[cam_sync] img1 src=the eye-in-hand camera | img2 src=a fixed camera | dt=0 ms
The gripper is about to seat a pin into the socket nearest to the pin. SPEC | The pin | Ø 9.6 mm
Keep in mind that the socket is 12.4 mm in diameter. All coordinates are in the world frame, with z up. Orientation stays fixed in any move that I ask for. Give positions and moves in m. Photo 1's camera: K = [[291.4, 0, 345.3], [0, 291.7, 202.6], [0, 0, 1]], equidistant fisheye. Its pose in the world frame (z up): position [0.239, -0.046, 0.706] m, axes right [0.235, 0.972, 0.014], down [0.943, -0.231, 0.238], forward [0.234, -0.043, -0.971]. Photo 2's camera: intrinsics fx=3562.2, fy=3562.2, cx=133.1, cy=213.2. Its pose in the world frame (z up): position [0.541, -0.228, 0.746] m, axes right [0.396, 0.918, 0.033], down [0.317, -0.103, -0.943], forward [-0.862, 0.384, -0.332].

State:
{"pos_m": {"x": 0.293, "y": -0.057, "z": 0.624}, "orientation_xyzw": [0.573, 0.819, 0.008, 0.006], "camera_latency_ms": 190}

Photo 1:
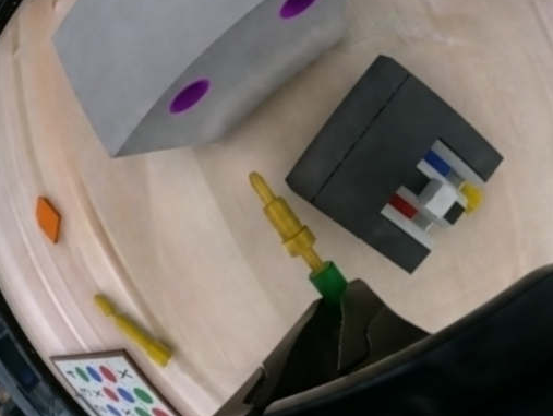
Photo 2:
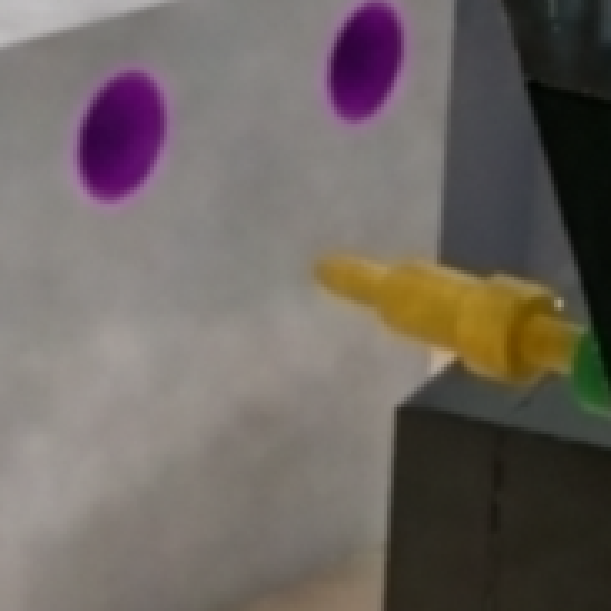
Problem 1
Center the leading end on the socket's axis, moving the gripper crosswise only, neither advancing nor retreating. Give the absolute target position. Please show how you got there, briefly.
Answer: Now at {"x": 0.293, "y": -0.057, "z": 0.624}
Move by {"x": -0.001, "y": 0.001, "z": 0.007}
x: 0.293 - 0.001 = 0.292
y: -0.057 + 0.001 = -0.056
z: 0.624 + 0.007 = 0.631
Answer: {"x": 0.292, "y": -0.056, "z": 0.631}
